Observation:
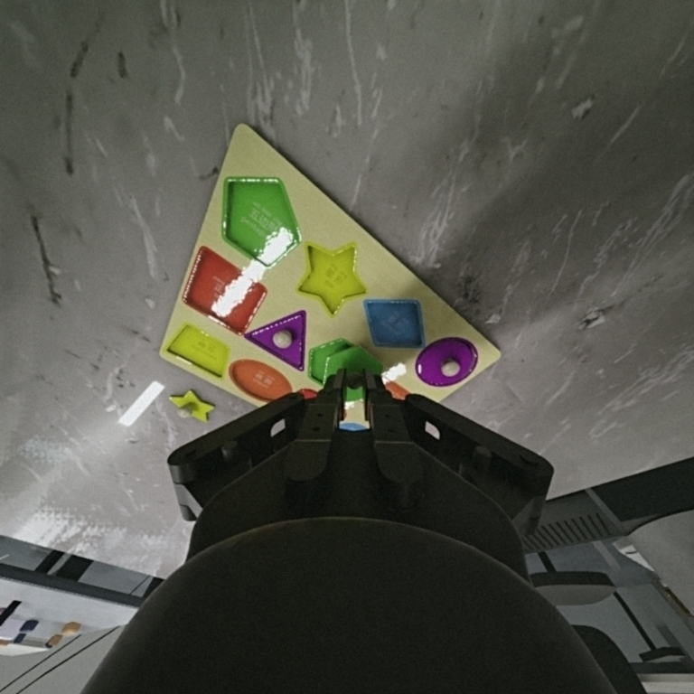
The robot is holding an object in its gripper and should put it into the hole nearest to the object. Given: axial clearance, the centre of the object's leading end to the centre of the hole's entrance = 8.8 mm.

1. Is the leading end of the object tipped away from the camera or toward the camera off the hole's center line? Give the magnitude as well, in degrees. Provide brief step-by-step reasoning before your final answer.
If it were straight, the object would be seen about 37° from end-on
It's seen about 24° from end-on
Its rear end leans 37 - 24 = 13° toward the camera, so its leading end points away from the camera
Final answer: Away, 13 degrees
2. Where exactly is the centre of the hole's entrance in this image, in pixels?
[338, 367]
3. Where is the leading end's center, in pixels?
[352, 374]
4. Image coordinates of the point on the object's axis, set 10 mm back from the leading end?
[352, 379]
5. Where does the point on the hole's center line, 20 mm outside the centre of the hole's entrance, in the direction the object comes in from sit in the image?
[336, 383]
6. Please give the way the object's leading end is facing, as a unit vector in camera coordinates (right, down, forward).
[0.04, -0.29, 0.96]
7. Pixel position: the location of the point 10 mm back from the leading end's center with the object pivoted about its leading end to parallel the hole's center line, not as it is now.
[352, 382]
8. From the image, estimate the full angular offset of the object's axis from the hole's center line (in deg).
13 degrees
